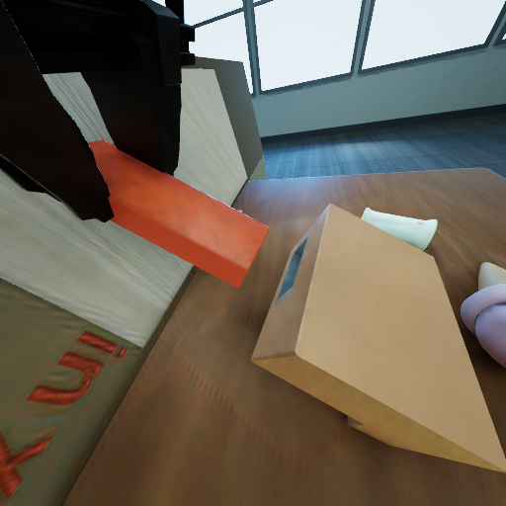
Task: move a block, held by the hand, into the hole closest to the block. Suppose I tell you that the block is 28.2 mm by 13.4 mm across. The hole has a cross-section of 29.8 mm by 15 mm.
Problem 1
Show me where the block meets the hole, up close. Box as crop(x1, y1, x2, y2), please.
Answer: crop(60, 80, 360, 380)
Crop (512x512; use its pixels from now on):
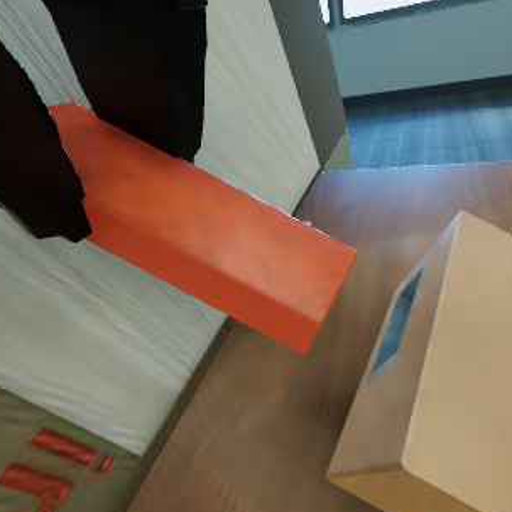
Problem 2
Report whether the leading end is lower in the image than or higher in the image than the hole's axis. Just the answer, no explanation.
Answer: lower
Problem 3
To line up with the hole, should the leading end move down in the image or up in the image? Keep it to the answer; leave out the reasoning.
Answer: up
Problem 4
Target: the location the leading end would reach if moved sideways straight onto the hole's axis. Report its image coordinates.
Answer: (341, 287)
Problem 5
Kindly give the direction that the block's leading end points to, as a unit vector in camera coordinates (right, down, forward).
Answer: [0.88, 0.47, -0.01]
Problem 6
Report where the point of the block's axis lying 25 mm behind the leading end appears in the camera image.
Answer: (245, 253)
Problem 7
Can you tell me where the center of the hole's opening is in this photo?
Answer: (398, 317)
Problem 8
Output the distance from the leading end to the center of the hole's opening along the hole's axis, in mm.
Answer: 17.5
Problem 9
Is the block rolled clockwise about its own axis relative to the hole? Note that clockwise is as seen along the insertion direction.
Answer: no
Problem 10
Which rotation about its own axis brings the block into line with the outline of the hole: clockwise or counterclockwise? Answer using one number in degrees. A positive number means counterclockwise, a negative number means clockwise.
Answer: -7
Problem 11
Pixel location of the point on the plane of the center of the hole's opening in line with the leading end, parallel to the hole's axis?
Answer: (396, 333)
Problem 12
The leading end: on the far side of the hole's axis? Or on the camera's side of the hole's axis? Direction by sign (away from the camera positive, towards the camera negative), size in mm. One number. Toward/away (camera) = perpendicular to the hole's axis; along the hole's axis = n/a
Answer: -6.9
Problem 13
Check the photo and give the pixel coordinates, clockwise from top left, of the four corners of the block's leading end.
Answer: (359, 251), (321, 326), (304, 356), (342, 283)
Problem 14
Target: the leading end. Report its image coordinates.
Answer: (334, 300)
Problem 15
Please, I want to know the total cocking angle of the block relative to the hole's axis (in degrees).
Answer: 1
